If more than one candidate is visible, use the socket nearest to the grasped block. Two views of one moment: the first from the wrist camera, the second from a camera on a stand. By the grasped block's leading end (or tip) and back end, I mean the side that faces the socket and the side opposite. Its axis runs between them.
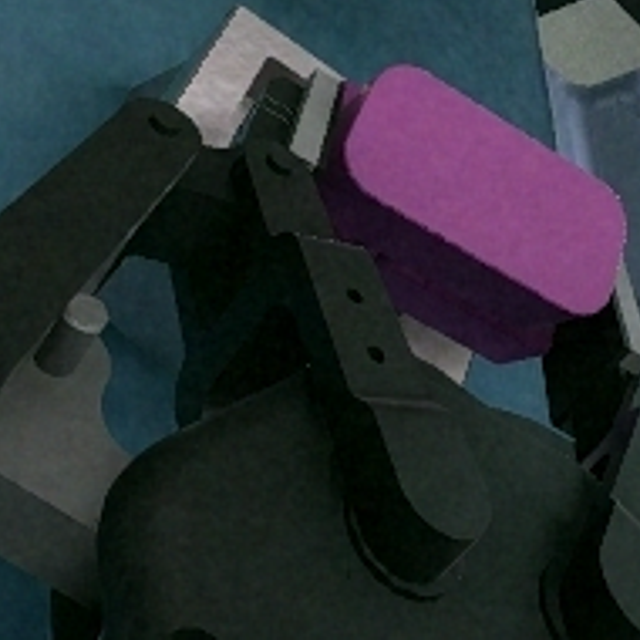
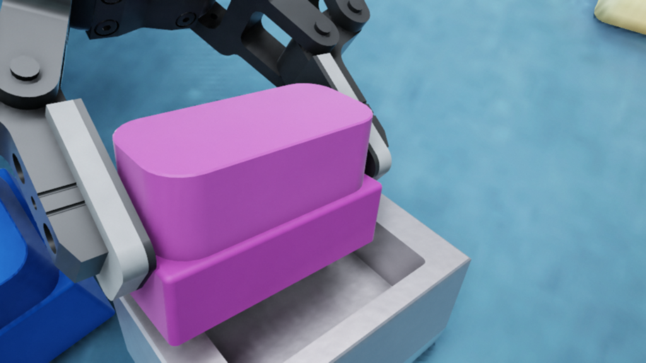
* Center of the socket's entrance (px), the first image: (353, 184)
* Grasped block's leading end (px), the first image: (406, 235)
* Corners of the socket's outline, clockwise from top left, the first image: (269, 53), (478, 200), (438, 317), (202, 164)
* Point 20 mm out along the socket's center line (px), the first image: (398, 156)
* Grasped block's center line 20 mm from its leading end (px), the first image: (448, 213)
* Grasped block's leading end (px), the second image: (252, 254)
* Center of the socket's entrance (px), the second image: (309, 278)
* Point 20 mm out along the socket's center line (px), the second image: (314, 226)
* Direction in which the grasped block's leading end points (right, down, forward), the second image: [-0.09, 0.85, 0.51]
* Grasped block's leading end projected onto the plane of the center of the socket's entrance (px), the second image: (253, 279)
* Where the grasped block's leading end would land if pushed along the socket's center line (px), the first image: (383, 246)

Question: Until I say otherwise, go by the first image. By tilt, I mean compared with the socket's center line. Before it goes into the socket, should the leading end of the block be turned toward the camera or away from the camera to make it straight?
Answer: toward

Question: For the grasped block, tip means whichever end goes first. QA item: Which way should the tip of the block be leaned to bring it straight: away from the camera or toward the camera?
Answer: The tip should be leaned 7° toward the camera.

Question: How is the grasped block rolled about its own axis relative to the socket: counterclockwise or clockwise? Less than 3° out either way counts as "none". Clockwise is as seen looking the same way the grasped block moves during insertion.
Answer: none

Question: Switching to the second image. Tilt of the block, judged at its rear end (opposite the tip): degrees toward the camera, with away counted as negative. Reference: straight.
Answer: -7°

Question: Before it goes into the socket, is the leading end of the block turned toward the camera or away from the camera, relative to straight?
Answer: toward
